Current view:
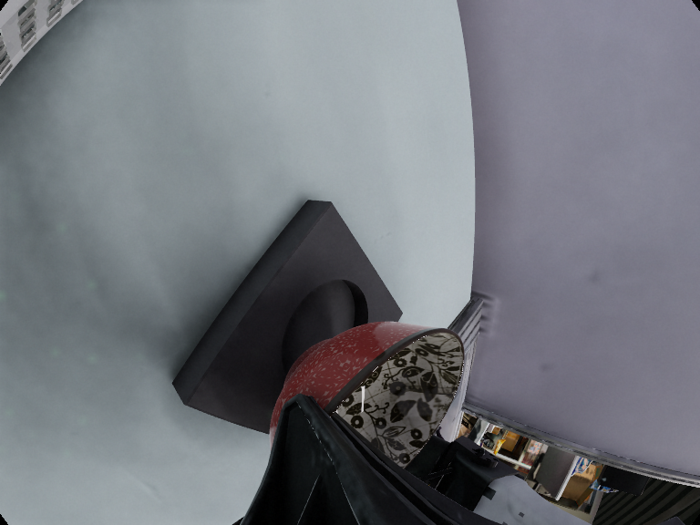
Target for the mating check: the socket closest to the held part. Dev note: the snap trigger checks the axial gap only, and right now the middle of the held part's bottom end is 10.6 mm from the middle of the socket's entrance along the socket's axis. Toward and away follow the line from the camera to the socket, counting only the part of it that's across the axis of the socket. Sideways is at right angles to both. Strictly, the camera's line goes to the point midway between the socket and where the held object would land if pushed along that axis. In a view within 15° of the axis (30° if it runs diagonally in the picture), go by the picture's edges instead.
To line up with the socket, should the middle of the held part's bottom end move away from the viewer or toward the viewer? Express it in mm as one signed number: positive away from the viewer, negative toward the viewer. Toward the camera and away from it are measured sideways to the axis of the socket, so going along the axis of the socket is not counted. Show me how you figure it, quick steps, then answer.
Leading end at (321, 376), socket at (330, 336)
Gap along the axis ≈ 10.6 mm
Pushed straight in, it lands at (310, 368)
Its miss has a component of 0.6 px toward the viewer
Scale that way ≈ 1.03 px/mm
Offset = 0.6 / 1.03 = 0.6 mm
Answer: 0.6
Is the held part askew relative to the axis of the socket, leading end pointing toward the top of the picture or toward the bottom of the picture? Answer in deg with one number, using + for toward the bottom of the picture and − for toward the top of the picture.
-8
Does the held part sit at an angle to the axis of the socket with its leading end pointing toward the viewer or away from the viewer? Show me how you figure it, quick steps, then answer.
Leading end at (321, 376)
50 mm back along its center line: (381, 427)
If it were straight, that would be at (390, 417)
The difference has a component of 1.5 px toward the viewer
At about 0.77 px/mm, that's 1.5 / 0.77 = 1.9 mm
Its rear end leans asin(1.9 / 50) = 2° that way, so its leading end points away from the viewer
Answer: Away
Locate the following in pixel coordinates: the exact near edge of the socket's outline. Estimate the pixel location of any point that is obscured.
(294, 311)
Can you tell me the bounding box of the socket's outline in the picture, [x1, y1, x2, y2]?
[281, 279, 368, 388]
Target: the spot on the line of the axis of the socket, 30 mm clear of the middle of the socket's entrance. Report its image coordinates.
(367, 355)
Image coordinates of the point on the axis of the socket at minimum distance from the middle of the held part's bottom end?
(342, 343)
